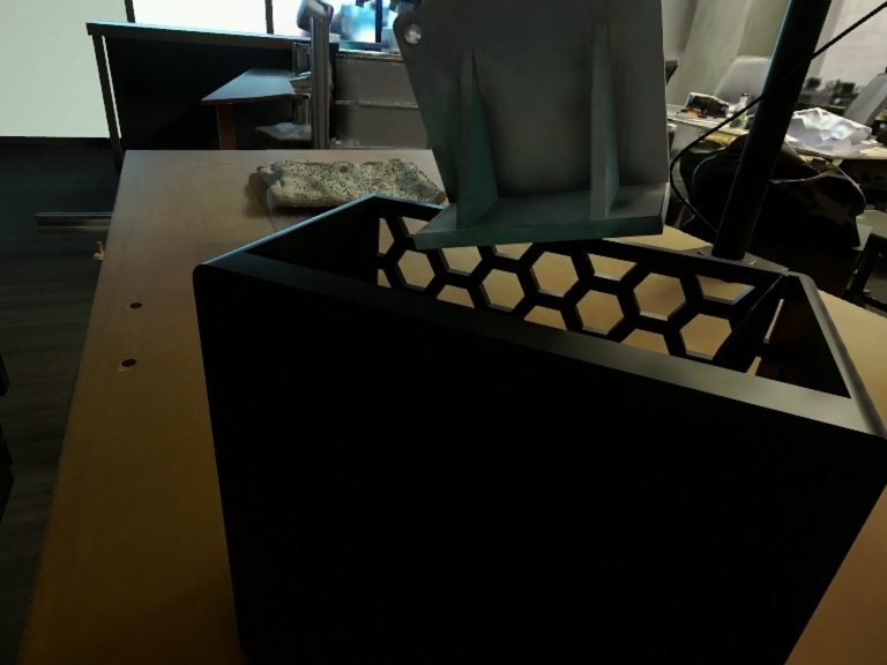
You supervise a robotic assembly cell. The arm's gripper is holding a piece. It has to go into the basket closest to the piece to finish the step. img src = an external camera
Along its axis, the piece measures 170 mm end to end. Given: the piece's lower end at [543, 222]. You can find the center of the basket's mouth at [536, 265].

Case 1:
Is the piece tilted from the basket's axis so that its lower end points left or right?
Right

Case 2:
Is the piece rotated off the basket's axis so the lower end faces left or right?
Right

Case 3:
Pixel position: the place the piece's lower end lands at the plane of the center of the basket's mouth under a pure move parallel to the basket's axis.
[536, 264]

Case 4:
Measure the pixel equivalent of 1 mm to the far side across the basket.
1.4

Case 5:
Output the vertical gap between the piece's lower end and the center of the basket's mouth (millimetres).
10.5

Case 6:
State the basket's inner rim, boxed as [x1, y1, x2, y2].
[241, 196, 853, 399]

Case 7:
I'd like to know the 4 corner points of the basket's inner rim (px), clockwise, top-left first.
[241, 252], [373, 196], [798, 276], [853, 399]

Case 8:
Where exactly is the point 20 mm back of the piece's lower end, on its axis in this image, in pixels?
[532, 135]

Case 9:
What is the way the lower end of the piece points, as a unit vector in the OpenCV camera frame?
[0.20, 0.87, 0.44]

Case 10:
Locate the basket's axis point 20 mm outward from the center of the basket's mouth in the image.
[549, 183]
